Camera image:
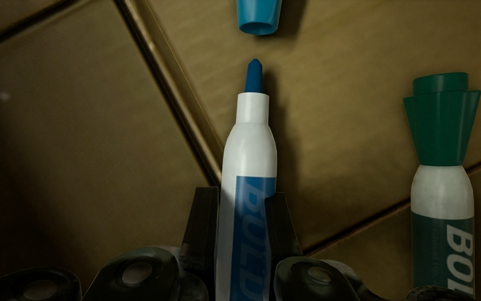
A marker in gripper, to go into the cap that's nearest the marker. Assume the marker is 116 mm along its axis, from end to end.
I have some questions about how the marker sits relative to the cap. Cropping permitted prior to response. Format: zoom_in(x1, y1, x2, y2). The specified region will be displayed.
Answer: zoom_in(150, 0, 320, 170)
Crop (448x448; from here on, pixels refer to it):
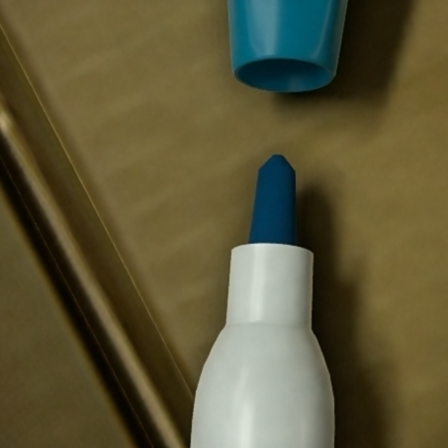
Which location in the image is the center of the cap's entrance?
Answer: (283, 76)
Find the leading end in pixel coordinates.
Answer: (277, 156)
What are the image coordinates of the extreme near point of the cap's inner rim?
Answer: (284, 58)
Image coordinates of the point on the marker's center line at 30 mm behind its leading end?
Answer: (264, 399)
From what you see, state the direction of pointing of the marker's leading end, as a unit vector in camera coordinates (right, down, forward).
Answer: [0.05, -1.00, 0.03]
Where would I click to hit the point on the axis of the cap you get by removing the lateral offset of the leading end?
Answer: (279, 151)
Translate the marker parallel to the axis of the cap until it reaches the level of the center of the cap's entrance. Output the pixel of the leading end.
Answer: (281, 82)
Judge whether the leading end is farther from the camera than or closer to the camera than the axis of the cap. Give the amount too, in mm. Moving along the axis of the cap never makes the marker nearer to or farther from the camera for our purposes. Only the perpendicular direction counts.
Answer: Farther, 2.3 mm
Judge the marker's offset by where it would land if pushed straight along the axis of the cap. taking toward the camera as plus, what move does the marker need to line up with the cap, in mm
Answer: +2.3 mm
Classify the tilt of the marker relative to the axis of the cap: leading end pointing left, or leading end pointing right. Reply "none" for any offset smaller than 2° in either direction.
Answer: none
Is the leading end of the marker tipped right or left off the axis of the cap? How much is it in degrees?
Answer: 0°
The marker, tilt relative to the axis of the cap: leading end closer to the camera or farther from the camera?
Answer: Farther
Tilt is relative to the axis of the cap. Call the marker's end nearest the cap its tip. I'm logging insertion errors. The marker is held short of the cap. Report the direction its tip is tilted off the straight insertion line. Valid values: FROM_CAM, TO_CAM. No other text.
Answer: FROM_CAM
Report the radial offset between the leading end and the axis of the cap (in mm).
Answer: 2.3 mm
